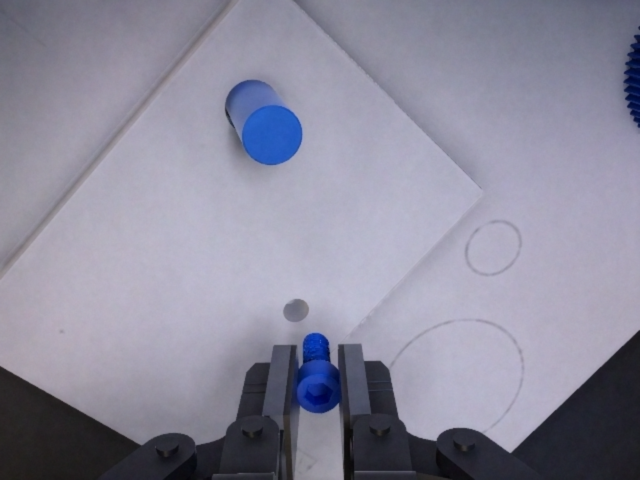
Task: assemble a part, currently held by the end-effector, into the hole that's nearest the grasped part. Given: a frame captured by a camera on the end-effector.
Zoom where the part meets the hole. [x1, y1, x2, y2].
[210, 260, 390, 440]
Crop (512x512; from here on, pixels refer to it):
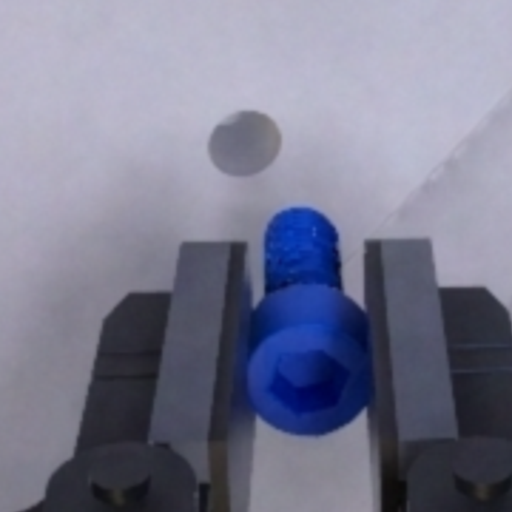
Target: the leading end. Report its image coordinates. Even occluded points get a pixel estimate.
(301, 239)
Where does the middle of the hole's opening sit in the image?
(245, 144)
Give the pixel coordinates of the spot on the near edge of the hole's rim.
(233, 114)
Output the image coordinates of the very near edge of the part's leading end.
(288, 207)
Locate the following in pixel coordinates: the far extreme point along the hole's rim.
(257, 173)
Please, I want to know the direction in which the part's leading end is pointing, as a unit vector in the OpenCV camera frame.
[-0.04, -0.35, 0.94]
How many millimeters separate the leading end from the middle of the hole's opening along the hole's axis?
27.2 mm
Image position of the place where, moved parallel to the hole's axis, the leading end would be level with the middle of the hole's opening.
(253, 125)
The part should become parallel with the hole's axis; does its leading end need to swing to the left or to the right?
Left
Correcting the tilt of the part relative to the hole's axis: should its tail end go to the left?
No
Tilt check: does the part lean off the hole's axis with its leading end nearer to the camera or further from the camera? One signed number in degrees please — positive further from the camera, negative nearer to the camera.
+5.7
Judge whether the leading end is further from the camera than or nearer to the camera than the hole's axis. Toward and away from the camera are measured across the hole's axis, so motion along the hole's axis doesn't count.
Nearer
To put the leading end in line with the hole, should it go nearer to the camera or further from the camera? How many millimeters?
Further, 2.0 mm
